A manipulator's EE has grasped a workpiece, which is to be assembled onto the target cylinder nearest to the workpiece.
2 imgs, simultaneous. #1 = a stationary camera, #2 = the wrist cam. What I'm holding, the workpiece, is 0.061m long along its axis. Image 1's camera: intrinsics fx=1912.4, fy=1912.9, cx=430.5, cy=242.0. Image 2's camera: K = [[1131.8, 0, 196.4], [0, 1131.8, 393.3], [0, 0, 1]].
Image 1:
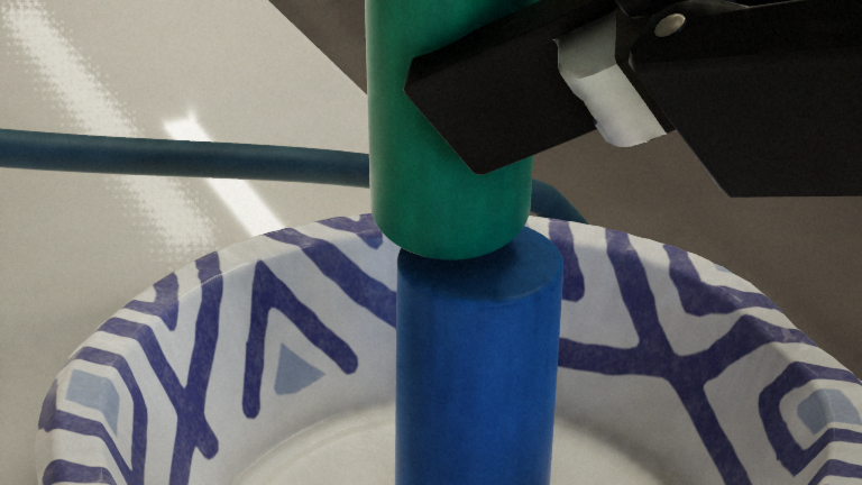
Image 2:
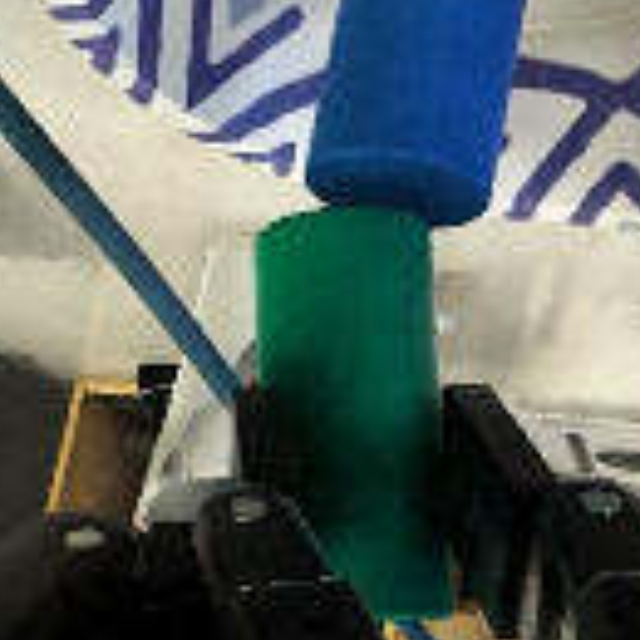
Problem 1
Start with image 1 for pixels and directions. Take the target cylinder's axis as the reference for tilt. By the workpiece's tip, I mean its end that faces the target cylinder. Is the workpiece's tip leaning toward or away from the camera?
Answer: It's leaning away from the camera.
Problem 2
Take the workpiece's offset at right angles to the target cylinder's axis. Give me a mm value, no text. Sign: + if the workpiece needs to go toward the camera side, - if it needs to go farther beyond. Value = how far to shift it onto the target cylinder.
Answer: 7.0
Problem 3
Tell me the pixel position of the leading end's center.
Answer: [450, 206]
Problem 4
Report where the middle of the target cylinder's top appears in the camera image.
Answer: [480, 256]
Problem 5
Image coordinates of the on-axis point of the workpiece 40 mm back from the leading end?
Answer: [452, 26]
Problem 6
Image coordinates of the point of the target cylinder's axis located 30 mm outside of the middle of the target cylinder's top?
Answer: [484, 102]
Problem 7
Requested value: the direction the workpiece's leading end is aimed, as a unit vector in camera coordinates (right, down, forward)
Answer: [0.00, 0.72, 0.70]
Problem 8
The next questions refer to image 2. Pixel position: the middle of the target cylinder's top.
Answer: [394, 196]
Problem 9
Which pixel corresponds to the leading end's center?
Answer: [340, 235]
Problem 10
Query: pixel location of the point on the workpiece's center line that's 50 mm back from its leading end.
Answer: [355, 549]
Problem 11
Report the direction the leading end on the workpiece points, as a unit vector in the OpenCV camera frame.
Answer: [-0.02, -0.98, 0.21]
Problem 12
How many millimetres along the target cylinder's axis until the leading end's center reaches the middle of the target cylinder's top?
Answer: 5.9 mm
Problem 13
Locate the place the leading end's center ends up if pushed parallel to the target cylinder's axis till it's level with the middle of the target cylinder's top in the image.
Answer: [347, 201]
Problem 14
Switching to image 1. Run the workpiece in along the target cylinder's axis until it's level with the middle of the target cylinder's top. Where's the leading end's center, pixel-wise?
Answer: [449, 235]
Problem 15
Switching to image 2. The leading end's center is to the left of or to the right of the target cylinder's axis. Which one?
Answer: Left
